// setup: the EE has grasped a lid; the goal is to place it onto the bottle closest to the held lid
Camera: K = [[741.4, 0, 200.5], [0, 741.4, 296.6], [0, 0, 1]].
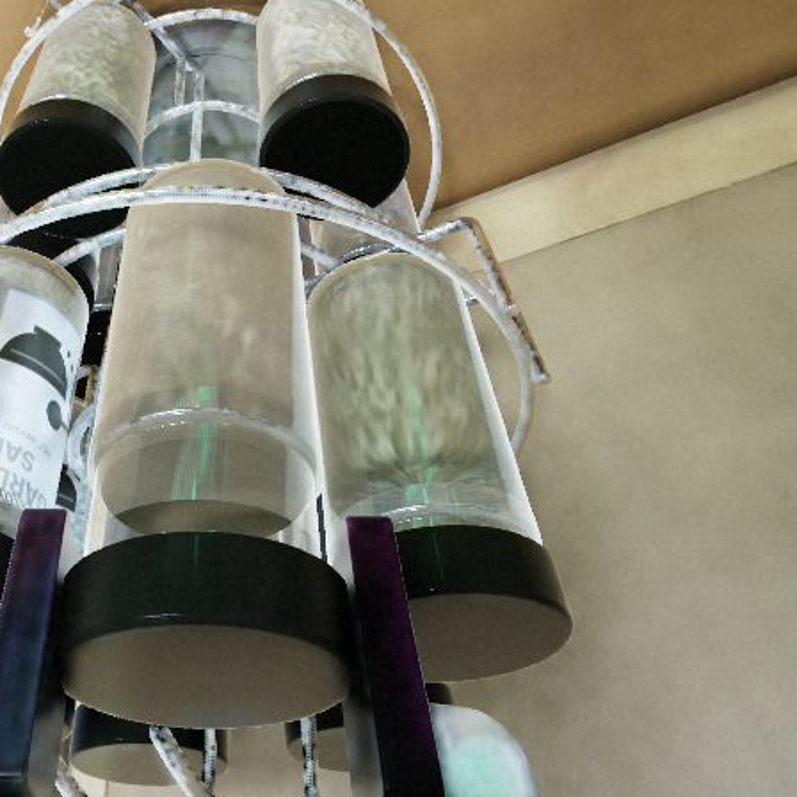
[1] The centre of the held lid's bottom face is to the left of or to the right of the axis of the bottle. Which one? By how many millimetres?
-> right, 0.6 mm
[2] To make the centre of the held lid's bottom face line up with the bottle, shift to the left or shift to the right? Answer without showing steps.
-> left
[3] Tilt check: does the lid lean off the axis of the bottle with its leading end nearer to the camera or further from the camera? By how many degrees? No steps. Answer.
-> 0°
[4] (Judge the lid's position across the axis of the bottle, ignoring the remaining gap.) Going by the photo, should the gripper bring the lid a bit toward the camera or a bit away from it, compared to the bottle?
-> A bit away from the camera, 2.2 mm.
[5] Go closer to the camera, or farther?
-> Farther.
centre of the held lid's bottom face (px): (205,600)
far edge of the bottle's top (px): (202,548)
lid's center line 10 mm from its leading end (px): (203,666)
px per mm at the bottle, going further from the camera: 3.0
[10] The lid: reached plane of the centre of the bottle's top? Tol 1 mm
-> no
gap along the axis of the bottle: 19.5 mm
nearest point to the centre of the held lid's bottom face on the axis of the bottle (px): (201,606)
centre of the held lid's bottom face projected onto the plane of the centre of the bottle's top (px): (207,491)
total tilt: 0°
